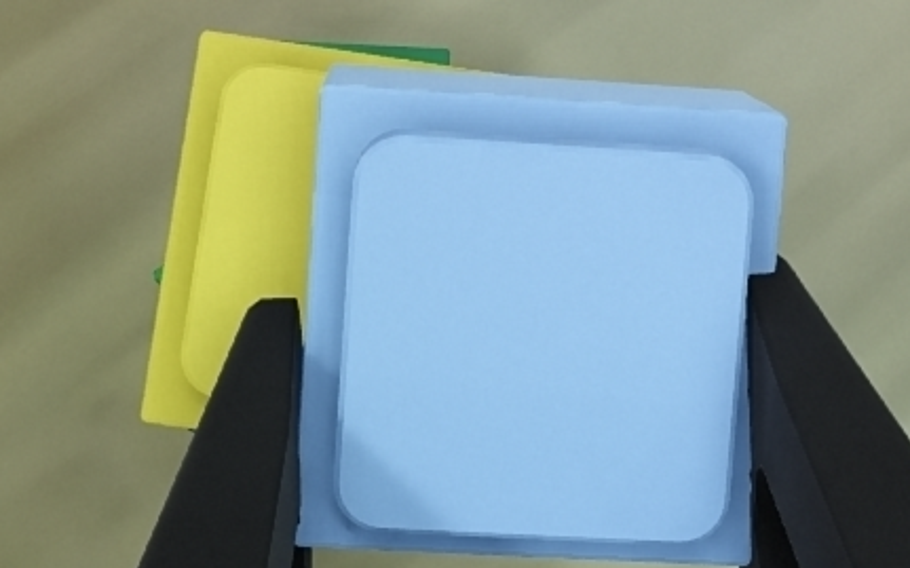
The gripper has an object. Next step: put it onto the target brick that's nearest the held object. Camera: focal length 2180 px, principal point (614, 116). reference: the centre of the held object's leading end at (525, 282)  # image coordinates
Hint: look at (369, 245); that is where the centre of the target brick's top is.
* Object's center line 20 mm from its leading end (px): (541, 333)
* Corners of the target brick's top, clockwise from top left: (224, 54), (558, 103), (515, 437), (172, 393)
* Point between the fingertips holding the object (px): (515, 323)
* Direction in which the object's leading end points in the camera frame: [-0.10, -0.10, 0.99]
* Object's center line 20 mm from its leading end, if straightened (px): (554, 268)
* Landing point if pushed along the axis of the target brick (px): (518, 285)
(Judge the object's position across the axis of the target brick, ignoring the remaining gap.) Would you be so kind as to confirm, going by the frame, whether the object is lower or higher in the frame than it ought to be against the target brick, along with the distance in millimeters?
Lower, 3.1 mm
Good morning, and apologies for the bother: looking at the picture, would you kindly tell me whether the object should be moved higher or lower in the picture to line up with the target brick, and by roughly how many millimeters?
Higher, by 3.1 mm
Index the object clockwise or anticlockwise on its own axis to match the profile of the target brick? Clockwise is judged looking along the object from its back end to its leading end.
Clockwise
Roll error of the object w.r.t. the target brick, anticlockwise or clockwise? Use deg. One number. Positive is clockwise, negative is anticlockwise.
-4
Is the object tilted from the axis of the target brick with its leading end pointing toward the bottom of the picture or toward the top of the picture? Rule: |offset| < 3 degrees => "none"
Up
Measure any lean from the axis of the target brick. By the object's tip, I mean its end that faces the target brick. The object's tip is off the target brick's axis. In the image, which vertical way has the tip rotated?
Up
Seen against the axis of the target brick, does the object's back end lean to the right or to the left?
Left
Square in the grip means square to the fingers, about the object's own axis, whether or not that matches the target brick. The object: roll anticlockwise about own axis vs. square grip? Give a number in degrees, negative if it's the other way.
-6
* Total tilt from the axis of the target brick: 13 degrees
